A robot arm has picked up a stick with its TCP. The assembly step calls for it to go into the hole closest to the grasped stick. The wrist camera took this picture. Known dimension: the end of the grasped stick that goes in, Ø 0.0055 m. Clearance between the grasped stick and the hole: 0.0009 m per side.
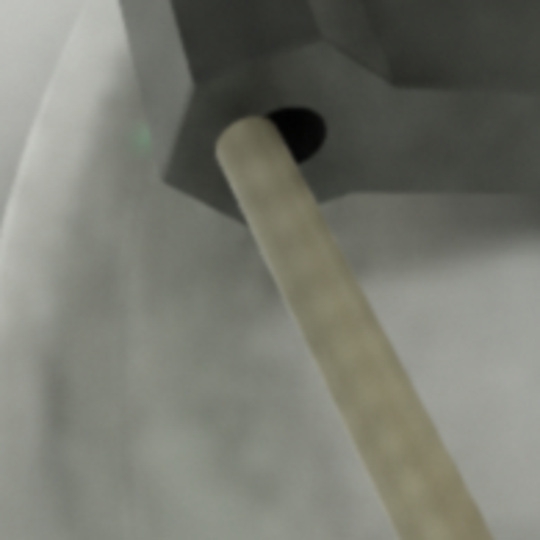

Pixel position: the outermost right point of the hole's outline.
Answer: (325, 124)
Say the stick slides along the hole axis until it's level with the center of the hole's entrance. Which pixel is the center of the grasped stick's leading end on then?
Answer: (239, 119)
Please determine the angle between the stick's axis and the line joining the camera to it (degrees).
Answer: 45
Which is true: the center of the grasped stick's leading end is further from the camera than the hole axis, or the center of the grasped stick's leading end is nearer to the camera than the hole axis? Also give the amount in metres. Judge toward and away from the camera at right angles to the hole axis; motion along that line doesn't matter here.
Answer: 0.0041 m nearer
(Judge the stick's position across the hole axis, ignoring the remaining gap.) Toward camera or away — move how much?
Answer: 4.1 mm away from the camera.
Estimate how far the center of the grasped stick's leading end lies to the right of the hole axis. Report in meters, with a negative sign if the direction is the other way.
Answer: -0.0033
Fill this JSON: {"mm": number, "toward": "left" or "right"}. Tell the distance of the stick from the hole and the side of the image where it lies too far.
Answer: {"mm": 3.3, "toward": "left"}
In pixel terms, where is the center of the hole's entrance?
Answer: (285, 138)
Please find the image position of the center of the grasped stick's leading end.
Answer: (245, 138)
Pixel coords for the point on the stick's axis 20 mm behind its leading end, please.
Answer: (333, 315)
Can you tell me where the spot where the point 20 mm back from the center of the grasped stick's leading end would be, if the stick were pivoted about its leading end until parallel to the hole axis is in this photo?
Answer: (304, 333)
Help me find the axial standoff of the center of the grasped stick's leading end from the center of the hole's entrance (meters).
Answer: 0.0024
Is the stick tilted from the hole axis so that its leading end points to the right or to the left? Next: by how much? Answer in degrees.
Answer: 7° left
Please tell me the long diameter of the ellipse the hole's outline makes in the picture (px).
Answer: 85
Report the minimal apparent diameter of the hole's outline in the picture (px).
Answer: 58
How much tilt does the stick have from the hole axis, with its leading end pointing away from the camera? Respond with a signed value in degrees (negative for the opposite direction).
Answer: 2
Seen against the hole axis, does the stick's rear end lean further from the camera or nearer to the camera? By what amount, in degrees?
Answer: 2° nearer
